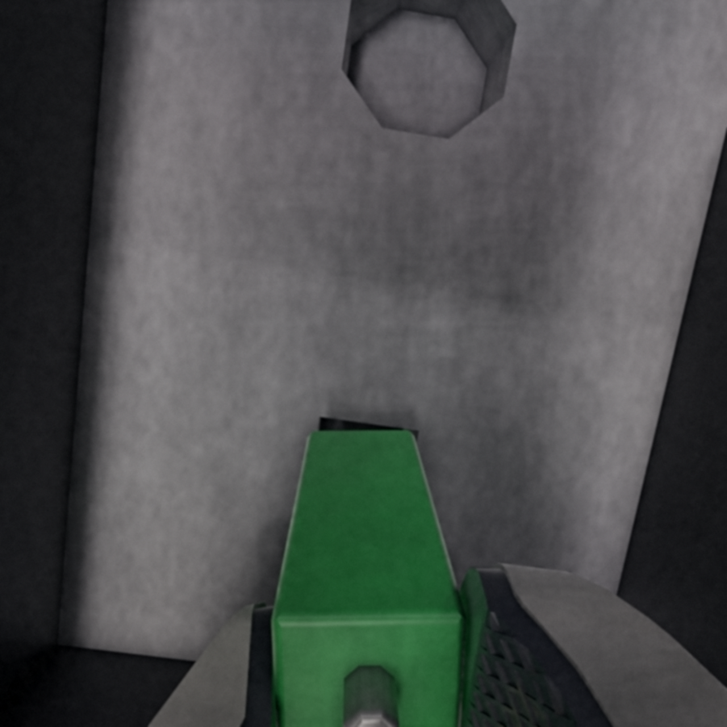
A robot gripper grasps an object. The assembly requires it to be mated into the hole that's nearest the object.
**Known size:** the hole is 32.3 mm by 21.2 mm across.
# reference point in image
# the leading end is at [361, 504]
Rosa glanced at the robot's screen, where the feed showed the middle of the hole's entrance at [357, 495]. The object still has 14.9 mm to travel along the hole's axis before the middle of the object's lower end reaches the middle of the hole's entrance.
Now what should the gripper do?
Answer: Tilt the object's rear end 5° toward the camera, pivoting on its leading end. Roll it 9° clockwise, as seen from its rear end. Move the object 4.4 mm away from the camera. Then slide it straight in.
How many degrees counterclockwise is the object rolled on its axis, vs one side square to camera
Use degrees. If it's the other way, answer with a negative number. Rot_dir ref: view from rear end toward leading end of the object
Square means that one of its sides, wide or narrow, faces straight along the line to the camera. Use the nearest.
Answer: -2
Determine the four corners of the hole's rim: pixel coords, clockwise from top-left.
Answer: [318, 415], [419, 430], [395, 572], [298, 559]
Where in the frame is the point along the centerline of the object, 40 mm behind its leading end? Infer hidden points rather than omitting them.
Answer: [366, 668]
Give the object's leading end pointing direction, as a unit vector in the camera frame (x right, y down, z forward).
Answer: [-0.02, -0.25, 0.97]
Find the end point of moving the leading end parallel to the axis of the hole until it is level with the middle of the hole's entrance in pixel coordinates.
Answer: [359, 476]
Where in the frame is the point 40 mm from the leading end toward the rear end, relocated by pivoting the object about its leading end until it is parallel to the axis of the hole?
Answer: [367, 640]
